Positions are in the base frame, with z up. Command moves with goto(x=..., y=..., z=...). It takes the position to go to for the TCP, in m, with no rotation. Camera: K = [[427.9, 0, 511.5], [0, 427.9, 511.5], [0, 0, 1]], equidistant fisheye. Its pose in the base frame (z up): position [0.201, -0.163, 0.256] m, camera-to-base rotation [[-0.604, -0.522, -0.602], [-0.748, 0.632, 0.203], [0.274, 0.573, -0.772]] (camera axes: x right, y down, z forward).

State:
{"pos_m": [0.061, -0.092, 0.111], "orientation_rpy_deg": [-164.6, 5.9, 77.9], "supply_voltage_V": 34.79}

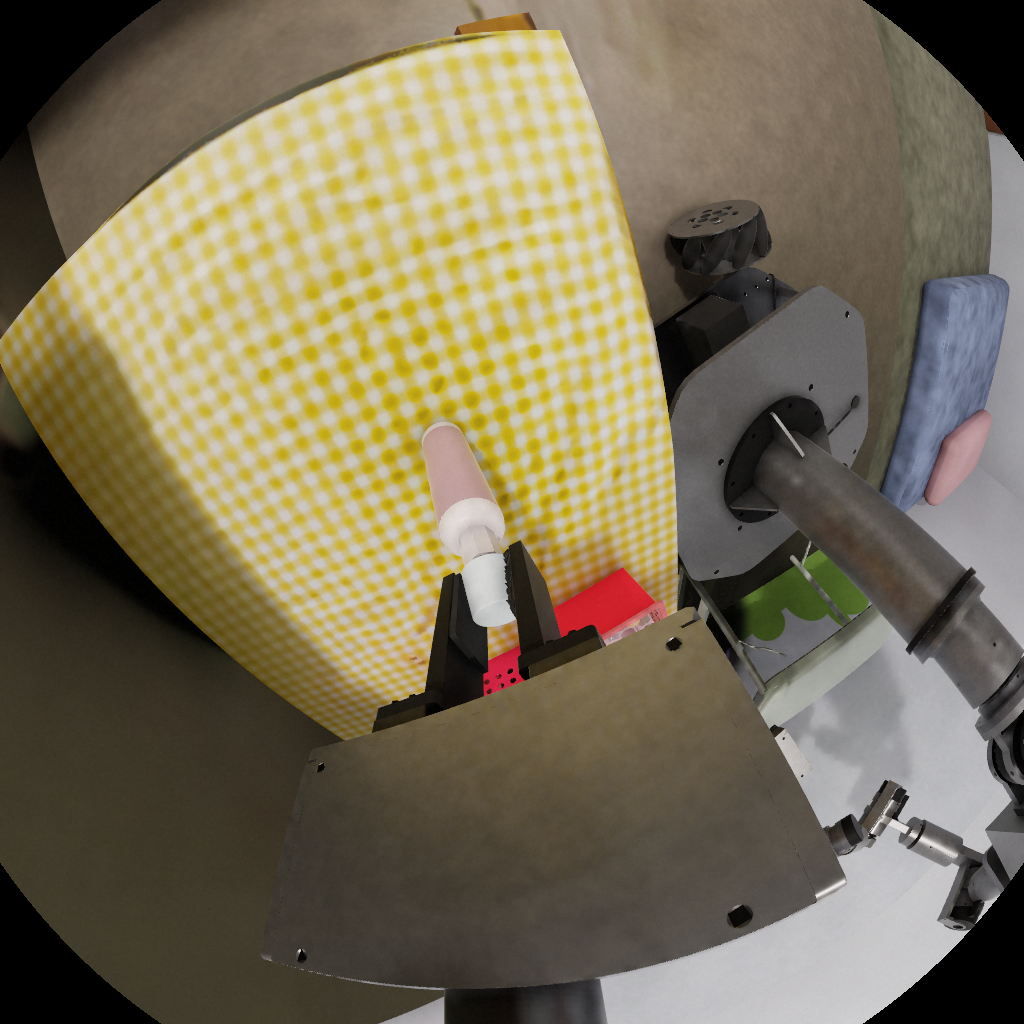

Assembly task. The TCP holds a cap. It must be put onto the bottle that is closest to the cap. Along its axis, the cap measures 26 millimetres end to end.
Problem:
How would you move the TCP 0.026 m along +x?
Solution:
goto(x=0.087, y=-0.092, z=0.111)
